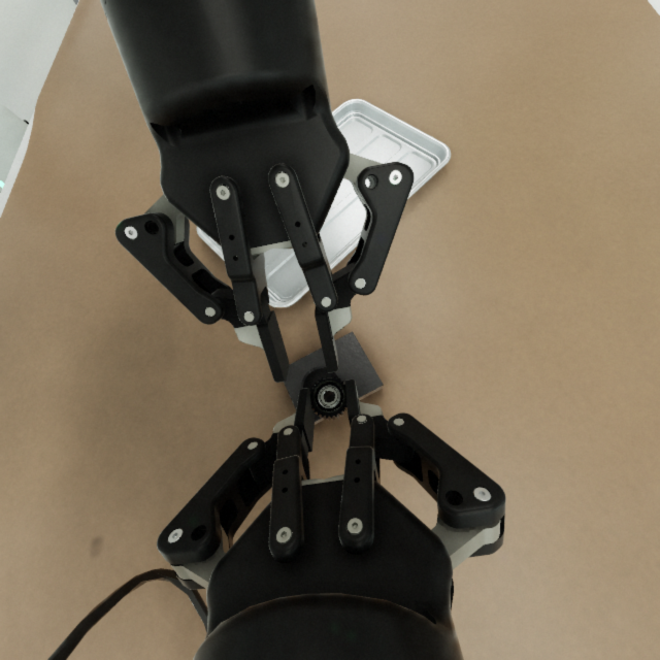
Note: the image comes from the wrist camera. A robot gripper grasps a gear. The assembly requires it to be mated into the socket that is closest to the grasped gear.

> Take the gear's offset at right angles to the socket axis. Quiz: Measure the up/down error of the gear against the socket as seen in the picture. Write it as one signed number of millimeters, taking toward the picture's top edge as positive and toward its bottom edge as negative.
-12.3 mm
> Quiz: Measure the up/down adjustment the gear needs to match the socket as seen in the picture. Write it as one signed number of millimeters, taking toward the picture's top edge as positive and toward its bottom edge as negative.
+12.3 mm
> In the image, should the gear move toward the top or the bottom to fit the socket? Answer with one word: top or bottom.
top
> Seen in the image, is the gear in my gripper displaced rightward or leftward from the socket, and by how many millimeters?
Rightward, 10.1 mm
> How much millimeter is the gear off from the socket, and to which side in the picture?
10.1 mm to the right
